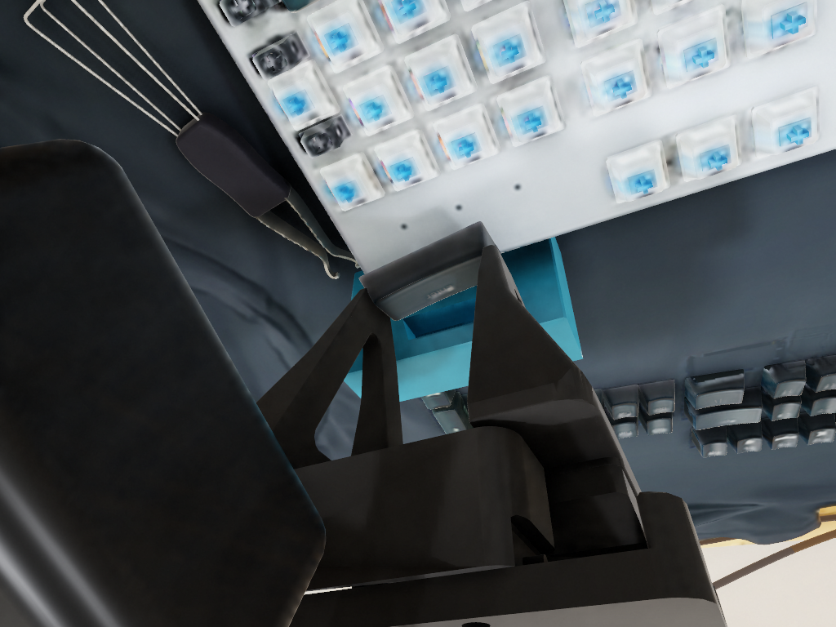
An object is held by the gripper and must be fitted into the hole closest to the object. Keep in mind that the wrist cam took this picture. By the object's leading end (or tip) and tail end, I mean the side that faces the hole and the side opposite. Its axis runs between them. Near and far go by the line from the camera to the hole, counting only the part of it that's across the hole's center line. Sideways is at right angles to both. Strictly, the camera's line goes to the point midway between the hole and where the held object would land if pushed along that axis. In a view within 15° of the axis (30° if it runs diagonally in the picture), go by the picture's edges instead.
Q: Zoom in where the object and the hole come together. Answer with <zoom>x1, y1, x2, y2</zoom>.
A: <zoom>350, 210, 600, 460</zoom>
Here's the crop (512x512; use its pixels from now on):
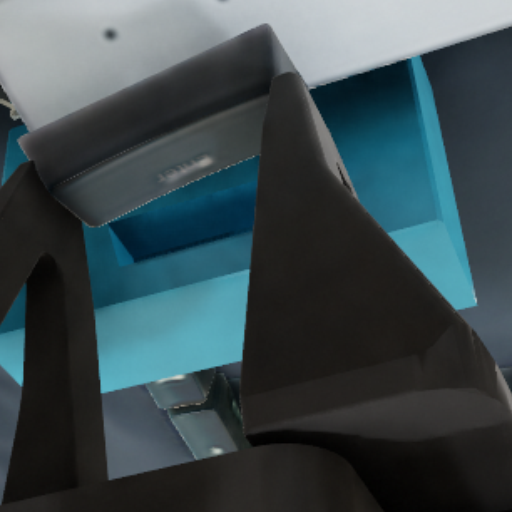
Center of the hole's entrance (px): (221, 214)
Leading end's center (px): (193, 166)
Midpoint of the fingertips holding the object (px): (170, 145)
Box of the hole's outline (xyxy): [110, 157, 342, 265]
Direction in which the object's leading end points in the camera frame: [0.44, 0.45, 0.78]
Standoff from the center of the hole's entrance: 18.0 mm
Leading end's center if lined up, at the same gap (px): (178, 146)
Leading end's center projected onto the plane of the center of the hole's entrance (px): (235, 234)

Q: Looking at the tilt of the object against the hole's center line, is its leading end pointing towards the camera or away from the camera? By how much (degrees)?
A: Away, 10°

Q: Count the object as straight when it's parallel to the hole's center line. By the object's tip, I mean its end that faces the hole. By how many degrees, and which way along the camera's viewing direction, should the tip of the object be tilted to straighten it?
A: 10° toward the camera

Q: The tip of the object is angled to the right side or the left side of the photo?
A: It is angled to the right side.

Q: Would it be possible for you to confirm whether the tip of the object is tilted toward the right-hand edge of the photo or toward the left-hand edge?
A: It is tilted toward the right-hand edge.

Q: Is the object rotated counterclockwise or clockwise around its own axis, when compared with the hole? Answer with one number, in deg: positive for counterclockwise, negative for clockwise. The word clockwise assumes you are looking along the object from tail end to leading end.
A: 7

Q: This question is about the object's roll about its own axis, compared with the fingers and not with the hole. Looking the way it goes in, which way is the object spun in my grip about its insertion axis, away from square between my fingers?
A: Counterclockwise

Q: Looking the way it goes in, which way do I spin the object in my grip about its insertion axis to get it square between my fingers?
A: Clockwise

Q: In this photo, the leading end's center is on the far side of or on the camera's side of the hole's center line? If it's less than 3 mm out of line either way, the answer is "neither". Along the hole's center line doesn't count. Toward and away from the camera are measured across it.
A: Camera's side

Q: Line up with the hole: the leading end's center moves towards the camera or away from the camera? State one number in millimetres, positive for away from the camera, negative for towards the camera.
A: 5.9
